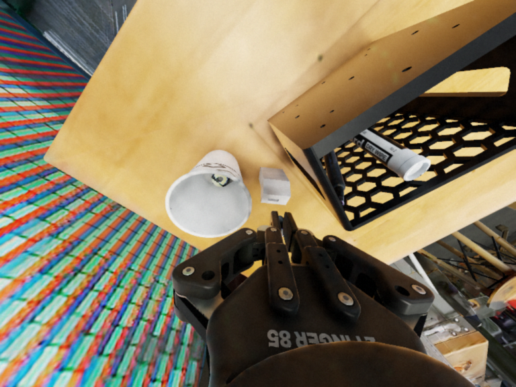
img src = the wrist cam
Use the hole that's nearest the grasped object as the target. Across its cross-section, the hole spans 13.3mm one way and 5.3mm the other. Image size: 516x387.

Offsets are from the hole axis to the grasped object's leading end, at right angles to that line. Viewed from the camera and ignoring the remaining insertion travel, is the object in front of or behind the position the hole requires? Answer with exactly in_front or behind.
in_front
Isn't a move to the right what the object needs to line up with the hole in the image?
No
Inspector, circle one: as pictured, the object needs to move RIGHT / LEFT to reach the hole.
Left
